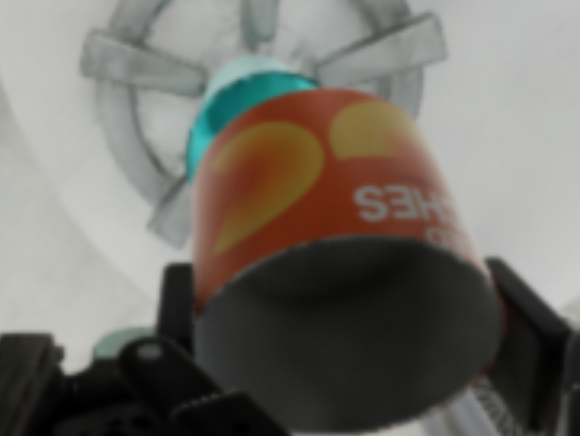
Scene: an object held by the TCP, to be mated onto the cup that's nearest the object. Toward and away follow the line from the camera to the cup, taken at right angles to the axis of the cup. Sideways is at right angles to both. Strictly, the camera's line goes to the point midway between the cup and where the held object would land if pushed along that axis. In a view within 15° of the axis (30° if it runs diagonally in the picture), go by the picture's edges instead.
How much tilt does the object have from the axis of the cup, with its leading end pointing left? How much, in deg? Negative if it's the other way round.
-7
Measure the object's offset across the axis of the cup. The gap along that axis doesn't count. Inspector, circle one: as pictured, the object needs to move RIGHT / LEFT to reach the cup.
Left
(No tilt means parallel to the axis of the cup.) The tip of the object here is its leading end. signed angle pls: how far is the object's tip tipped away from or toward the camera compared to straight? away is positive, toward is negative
-17°
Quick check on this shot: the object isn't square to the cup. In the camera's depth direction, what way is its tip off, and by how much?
Toward the camera, 17°
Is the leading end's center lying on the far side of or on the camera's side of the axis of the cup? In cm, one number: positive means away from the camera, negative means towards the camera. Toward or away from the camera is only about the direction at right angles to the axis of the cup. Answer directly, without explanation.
0.97
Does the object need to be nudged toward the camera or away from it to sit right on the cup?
Toward it
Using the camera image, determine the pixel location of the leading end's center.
[311, 193]
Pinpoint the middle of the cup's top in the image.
[270, 158]
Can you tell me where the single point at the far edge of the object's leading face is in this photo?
[344, 273]
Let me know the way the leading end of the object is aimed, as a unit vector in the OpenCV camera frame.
[0.02, -0.67, 0.74]
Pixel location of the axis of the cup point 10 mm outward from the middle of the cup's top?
[273, 168]
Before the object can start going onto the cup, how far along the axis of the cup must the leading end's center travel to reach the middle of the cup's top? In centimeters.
Hard to tell at this size: probably 0.00 to 1.70 cm. A closer look would settle it.
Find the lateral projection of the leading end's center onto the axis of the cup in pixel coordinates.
[274, 171]
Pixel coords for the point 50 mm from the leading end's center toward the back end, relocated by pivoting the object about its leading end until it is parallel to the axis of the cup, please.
[346, 273]
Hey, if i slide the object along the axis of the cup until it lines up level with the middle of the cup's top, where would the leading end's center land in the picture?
[305, 179]
